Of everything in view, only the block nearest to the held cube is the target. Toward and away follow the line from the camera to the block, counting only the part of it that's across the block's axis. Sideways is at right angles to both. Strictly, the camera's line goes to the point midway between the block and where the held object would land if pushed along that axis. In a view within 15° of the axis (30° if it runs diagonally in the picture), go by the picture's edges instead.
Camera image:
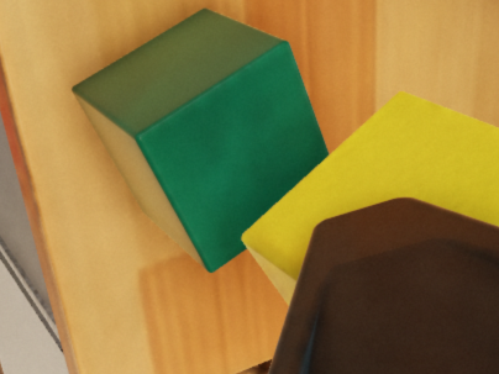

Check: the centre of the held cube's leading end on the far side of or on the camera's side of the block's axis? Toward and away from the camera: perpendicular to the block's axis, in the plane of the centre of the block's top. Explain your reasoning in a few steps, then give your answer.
Leading end at (361, 234), block at (249, 163)
Gap along the axis ≈ 27.8 mm
Pushed straight on, it lands at (262, 170)
Its miss has a component of 15.2 px away from the camera
Scale that way ≈ 4.97 px/mm
Offset = 15.2 / 4.97 = 3.1 mm
Answer: far side
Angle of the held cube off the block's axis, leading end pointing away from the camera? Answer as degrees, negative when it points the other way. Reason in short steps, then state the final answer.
Leading end at (361, 234)
10 mm back along its center line: (407, 262)
If it were straight, that would be at (405, 262)
The difference has a component of 1.2 px away from the camera
At about 4.99 px/mm, that's 1.2 / 4.99 = 0.2 mm
Its rear end leans asin(0.2 / 10) = 1° that way, so its leading end points towards the camera
Answer: -1
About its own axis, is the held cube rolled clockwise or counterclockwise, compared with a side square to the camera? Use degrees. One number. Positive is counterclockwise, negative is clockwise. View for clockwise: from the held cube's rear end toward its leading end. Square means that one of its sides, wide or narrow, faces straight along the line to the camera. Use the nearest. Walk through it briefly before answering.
Across its leading end, its midline runs from (286, 304) to (433, 166)
Square to the camera, that would run from (307, 322) to (416, 143)
So it's rolled about 22° clockwise
Answer: -22
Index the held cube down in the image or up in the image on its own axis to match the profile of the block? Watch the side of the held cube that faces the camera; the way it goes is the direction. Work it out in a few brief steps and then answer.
Across its leading end, its midline runs from (286, 304) to (433, 166)
Matched to the block, that would run from (280, 294) to (436, 177)
So it's rolled about 9° down in the image
Answer: up
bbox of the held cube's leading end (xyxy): [236, 87, 460, 362]
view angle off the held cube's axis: 46°
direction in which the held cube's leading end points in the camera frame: [-0.58, -0.43, 0.69]
